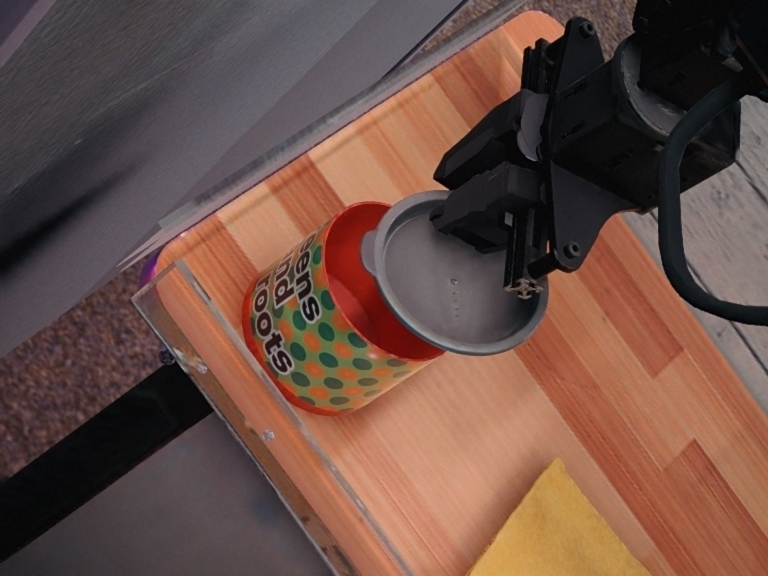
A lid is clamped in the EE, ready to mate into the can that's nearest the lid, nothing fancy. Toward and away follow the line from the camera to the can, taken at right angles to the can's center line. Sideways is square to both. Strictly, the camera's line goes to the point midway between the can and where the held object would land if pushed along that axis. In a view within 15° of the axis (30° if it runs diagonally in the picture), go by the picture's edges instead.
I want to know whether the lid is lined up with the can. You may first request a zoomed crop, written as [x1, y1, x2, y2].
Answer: [240, 40, 670, 470]
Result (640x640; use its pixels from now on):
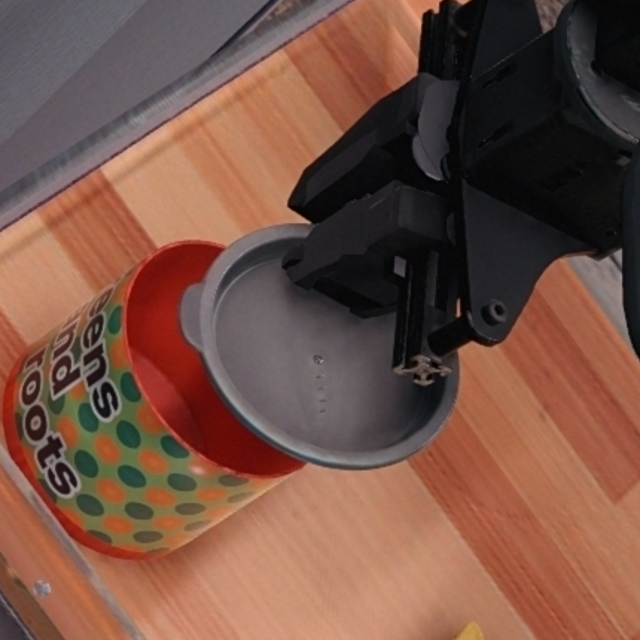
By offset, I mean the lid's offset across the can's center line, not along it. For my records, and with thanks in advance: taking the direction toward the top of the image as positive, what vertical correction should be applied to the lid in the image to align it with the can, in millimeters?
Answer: +11.8 mm
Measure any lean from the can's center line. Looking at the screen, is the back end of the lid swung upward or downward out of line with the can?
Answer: upward
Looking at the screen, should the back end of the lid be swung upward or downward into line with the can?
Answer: downward
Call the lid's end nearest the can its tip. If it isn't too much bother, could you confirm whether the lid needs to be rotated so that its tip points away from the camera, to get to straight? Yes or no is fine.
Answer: No
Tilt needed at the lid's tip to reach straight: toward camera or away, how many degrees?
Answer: Toward, 11°
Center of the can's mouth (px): (230, 357)
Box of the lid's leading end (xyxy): [208, 255, 429, 461]
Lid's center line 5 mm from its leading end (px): (327, 346)
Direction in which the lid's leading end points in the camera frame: [-0.34, 0.50, 0.80]
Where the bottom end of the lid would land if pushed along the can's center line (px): (246, 405)
